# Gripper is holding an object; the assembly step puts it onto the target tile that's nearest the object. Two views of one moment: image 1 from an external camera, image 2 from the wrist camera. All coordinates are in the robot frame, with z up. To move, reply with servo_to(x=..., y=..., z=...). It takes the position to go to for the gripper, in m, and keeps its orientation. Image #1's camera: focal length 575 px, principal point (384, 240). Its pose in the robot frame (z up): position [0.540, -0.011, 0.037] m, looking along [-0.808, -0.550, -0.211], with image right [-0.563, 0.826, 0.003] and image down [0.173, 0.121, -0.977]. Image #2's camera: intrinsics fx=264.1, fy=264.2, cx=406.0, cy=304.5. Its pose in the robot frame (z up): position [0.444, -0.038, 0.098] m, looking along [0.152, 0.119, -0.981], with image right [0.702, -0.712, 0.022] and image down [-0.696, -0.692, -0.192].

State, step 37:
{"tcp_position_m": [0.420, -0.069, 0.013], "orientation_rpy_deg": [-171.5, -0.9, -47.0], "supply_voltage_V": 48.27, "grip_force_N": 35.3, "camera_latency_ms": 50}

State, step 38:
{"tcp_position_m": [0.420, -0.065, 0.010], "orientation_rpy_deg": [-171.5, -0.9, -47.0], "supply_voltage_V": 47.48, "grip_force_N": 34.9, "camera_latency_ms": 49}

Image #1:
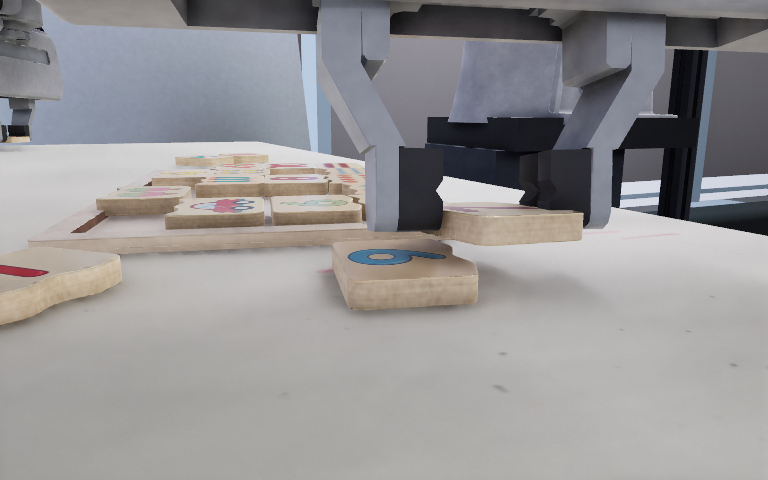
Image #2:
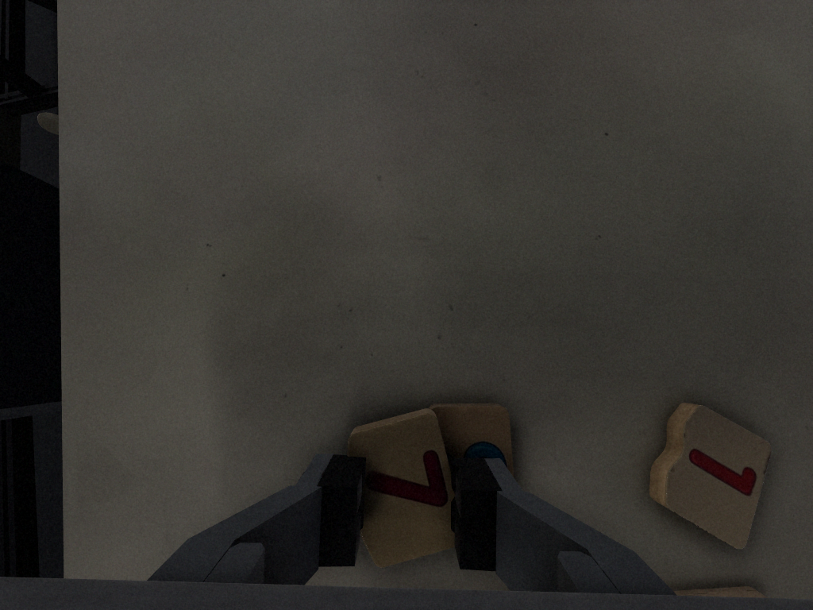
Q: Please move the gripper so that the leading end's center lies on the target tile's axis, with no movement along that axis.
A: servo_to(x=0.436, y=-0.079, z=0.010)
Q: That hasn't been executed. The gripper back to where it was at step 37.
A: servo_to(x=0.420, y=-0.069, z=0.013)
